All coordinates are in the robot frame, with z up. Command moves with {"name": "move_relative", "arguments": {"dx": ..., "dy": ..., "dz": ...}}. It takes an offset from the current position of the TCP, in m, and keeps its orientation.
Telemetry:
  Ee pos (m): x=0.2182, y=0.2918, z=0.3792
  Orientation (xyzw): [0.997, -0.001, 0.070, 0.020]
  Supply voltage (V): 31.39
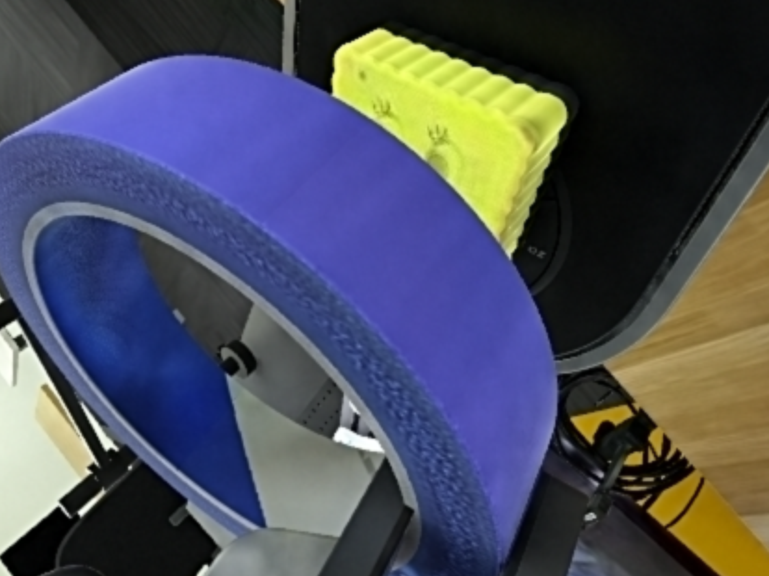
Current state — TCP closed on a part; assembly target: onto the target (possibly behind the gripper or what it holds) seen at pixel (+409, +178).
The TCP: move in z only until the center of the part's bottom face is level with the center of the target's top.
{"name": "move_relative", "arguments": {"dx": 0.0000, "dy": 0.0000, "dz": -0.0468}}

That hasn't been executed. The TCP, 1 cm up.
{"name": "move_relative", "arguments": {"dx": 0.0000, "dy": 0.0000, "dz": 0.0100}}
